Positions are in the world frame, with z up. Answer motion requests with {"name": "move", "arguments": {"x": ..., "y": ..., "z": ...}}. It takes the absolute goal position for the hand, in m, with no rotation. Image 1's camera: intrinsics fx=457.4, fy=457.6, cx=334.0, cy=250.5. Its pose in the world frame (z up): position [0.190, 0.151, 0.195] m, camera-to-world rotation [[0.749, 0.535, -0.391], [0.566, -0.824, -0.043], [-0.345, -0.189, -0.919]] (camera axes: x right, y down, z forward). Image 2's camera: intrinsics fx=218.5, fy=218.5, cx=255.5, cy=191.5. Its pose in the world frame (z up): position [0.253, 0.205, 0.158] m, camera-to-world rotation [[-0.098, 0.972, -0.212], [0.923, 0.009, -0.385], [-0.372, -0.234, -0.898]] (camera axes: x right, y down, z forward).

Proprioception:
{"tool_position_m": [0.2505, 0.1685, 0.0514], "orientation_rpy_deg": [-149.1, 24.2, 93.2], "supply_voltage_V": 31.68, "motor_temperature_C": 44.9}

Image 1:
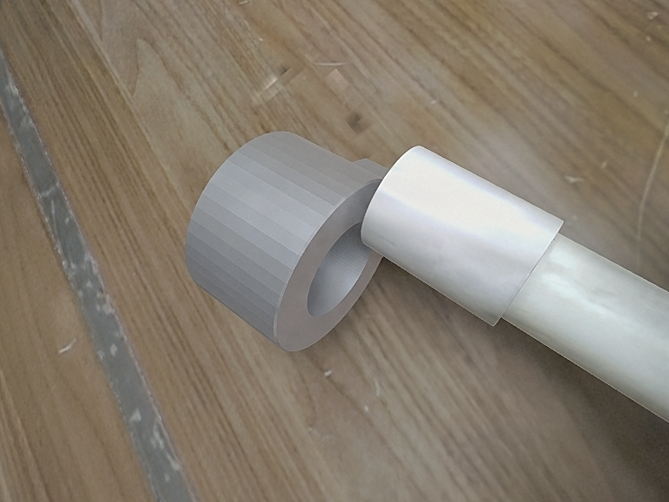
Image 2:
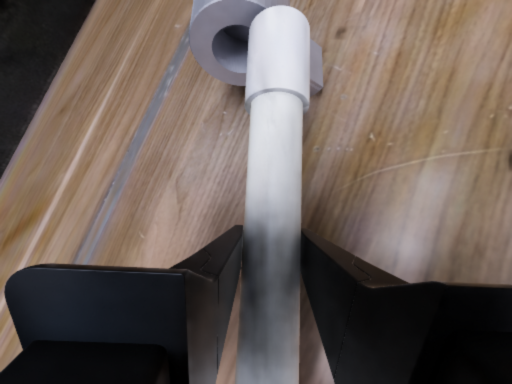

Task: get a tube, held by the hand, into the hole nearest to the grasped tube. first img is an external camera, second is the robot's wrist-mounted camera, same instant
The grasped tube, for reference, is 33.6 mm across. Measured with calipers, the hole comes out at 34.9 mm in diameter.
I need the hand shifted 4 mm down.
{"name": "move", "arguments": {"x": 0.2505, "y": 0.1685, "z": 0.0474}}
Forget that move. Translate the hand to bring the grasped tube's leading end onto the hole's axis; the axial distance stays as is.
{"name": "move", "arguments": {"x": 0.2522, "y": 0.1414, "z": 0.0460}}
